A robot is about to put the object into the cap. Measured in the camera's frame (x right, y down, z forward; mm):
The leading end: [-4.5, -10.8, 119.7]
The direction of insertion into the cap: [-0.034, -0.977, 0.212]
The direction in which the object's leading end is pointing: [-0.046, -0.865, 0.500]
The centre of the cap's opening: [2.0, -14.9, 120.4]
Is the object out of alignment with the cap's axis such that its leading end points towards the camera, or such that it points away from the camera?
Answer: away

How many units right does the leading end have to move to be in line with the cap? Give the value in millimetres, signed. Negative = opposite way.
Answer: 6.7

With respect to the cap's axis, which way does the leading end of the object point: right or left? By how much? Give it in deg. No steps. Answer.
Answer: left, 0.8°
